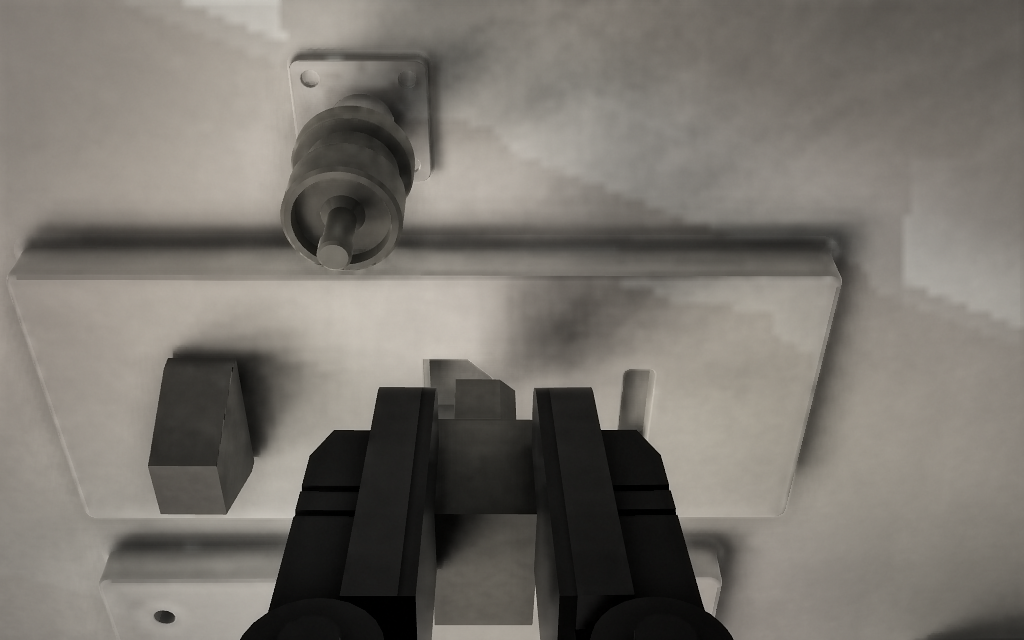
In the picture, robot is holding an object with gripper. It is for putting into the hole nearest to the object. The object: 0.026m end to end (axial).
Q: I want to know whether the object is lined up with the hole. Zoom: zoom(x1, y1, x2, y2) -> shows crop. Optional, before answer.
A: zoom(260, 240, 660, 640)
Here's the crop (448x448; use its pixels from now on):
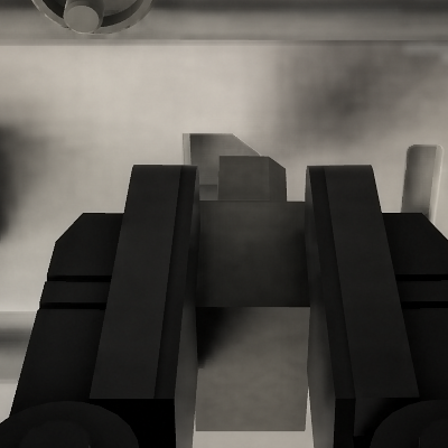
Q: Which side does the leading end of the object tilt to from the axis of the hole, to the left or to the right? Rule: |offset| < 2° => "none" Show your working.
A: Leading end at (251, 205)
20 mm back along its center line: (251, 330)
If it were straight, that would be at (250, 329)
The difference has a component of 1.6 px to the right
At about 8.97 px/mm, that's 1.6 / 8.97 = 0.2 mm
Its rear end leans asin(0.2 / 20) = 1° that way, so its leading end points to the left
Final answer: none
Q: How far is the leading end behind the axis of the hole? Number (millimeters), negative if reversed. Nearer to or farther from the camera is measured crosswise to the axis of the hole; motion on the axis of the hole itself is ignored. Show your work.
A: Leading end at (251, 205), hole at (222, 187)
Gap along the axis ≈ 11.3 mm
Pushed straight in, it lands at (252, 147)
Its miss has a component of 40.3 px toward the viewer
Scale that way ≈ 5.61 px/mm
Offset = 40.3 / 5.61 = 7.2 mm
Final answer: -7.2
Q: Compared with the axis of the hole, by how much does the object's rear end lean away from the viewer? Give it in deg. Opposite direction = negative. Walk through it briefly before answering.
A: If it were straight, the object would be seen about 43° from end-on
It's seen about 44° from end-on
Its rear end leans 44 - 43 = 1° away from the viewer, so its leading end points toward the viewer
Final answer: +1
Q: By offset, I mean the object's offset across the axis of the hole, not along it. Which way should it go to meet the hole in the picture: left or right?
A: Left
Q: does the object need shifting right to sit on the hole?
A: no
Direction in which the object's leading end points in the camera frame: [-0.02, -0.62, 0.79]
